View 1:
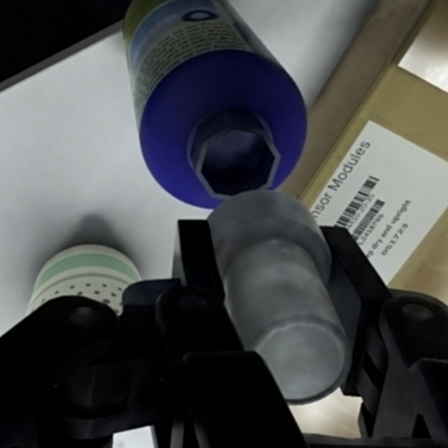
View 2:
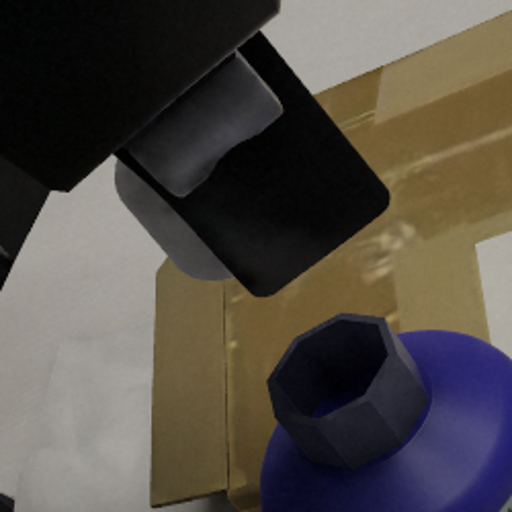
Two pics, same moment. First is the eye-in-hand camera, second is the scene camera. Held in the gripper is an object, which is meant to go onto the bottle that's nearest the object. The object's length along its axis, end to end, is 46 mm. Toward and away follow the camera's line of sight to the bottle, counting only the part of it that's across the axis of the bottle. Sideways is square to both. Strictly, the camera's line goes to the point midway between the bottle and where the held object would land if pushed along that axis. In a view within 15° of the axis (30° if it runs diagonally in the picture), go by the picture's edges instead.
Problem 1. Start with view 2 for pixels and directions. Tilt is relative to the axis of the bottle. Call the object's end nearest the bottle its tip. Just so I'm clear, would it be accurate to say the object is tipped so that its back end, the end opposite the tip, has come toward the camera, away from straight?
Yes

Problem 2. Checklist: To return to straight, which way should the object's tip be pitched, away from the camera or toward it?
The tip should be pitched 3.3° toward the camera.

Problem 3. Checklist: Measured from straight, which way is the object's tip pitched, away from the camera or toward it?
The tip is pitched 3.3° away from the camera.

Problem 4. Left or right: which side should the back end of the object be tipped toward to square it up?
Right

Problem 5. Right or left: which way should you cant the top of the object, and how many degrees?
Right, 3.4 degrees

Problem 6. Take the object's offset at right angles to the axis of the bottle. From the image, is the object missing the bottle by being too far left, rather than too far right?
No

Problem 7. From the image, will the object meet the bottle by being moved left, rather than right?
Yes
